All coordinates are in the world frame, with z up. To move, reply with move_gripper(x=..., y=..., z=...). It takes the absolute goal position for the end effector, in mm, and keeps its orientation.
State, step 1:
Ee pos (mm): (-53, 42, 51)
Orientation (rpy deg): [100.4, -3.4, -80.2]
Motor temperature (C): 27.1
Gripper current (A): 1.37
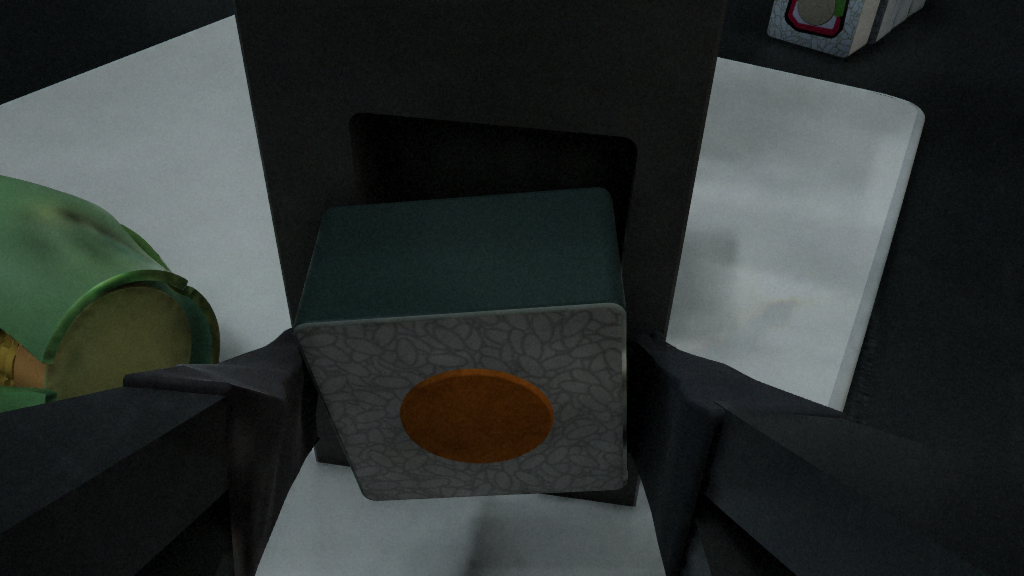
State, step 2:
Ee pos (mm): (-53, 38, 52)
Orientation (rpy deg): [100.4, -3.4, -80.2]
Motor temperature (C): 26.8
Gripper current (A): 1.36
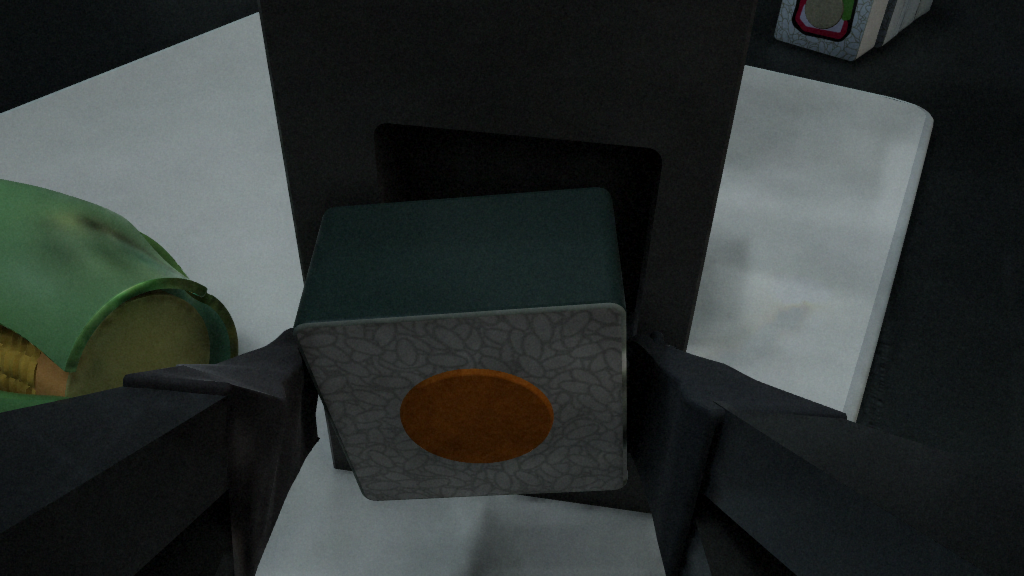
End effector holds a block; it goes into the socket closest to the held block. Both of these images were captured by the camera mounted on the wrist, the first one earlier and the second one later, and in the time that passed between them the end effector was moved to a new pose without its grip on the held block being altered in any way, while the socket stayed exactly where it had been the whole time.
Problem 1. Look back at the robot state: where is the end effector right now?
(-53, 38, 52)
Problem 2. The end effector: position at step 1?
(-53, 42, 51)
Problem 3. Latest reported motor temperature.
26.8 C
